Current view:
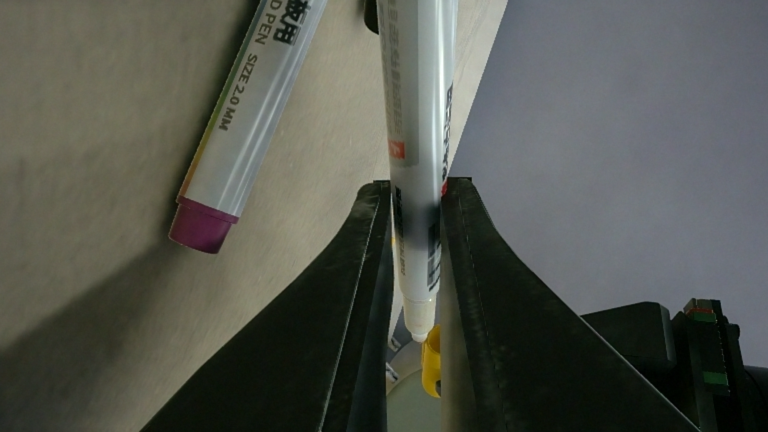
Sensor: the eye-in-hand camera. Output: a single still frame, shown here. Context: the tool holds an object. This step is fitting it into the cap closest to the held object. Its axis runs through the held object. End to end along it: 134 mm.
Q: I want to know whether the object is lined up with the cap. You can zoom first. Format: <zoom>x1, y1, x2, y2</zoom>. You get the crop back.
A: <zoom>320, 270, 480, 430</zoom>
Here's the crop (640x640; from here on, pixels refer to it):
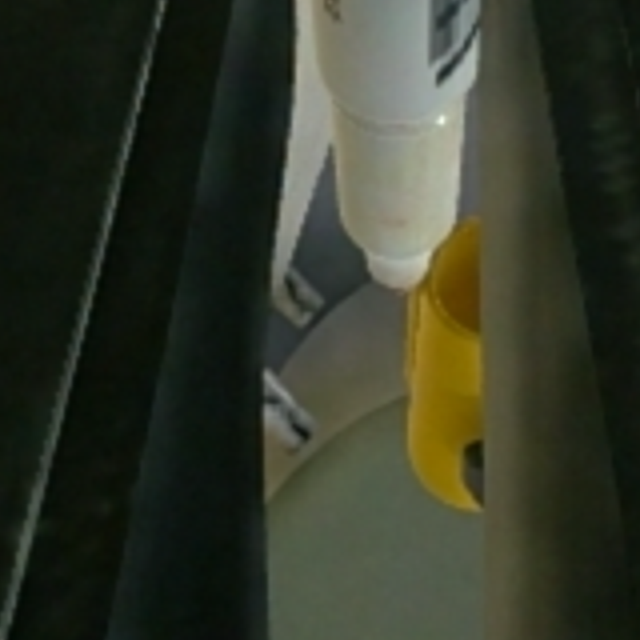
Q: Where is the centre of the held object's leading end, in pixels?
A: [398, 287]
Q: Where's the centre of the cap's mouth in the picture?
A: [492, 279]
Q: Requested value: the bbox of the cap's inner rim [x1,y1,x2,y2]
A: [433, 223, 551, 335]
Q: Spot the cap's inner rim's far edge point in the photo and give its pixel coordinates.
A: [496, 223]
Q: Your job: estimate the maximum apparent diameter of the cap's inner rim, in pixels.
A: 119 px
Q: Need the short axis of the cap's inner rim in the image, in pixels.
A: 111 px
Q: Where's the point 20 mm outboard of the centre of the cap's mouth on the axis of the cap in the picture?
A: [505, 172]
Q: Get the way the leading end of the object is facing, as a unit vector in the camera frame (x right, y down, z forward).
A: [0.05, 0.60, 0.80]
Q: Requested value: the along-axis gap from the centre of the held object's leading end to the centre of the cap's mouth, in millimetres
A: 14.8 mm
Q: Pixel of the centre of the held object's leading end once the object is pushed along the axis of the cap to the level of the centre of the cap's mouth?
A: [396, 359]
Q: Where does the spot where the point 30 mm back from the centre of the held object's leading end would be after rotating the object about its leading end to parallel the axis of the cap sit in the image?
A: [403, 100]
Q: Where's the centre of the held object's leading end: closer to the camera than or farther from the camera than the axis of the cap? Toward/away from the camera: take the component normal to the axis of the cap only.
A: closer
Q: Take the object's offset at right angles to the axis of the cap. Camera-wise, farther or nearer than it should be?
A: Nearer
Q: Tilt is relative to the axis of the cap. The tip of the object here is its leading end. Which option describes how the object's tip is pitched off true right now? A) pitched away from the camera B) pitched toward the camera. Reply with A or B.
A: B
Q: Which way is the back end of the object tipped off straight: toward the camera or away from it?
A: The back end is tipped away from the camera.
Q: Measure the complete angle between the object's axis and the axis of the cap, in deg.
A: 2 degrees
